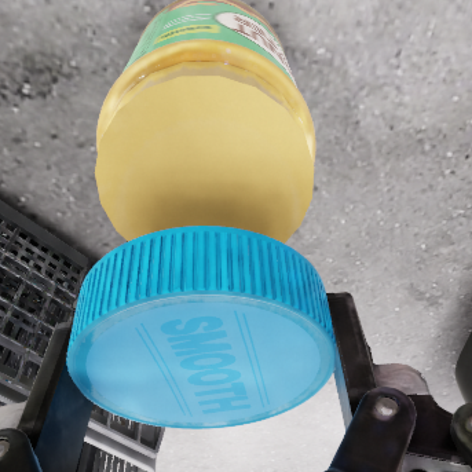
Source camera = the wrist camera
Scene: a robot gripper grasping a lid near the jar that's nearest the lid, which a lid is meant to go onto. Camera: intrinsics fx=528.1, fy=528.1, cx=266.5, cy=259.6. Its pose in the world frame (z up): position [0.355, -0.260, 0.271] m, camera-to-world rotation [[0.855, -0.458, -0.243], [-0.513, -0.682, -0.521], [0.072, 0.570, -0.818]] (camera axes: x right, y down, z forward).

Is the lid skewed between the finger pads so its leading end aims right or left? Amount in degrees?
right, 0.1 degrees
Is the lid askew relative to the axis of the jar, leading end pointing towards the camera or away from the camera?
towards
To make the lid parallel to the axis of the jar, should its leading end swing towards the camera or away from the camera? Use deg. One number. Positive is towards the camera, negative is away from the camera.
-13.4
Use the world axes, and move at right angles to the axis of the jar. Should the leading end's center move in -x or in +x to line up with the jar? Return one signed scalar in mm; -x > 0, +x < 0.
-15.7
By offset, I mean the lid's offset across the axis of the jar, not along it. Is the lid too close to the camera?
No.
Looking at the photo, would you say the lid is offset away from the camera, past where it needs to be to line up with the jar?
Yes
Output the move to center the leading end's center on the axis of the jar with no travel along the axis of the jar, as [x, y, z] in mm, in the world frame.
[15.7, 23.2, 0.0]
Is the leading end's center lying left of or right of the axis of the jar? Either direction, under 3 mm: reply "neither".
neither
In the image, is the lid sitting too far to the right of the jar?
Yes
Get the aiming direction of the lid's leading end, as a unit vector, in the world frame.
[0.12, 0.20, -0.97]
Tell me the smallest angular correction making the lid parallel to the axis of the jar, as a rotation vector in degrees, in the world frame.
[-12, 7, 0]
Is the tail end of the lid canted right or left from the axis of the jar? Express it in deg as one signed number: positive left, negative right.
-1.5
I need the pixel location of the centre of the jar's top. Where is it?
(206, 185)
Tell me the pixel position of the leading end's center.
(206, 311)
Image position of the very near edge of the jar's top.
(210, 74)
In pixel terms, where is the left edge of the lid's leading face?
(80, 310)
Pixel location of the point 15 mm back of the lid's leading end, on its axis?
(205, 355)
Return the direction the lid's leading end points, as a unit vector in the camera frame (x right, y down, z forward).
[-0.07, -0.75, 0.66]
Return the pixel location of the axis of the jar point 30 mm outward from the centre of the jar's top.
(204, 238)
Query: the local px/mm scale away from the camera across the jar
2.9
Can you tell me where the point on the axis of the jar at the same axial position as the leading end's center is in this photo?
(204, 230)
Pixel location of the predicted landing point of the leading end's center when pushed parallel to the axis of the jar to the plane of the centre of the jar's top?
(207, 260)
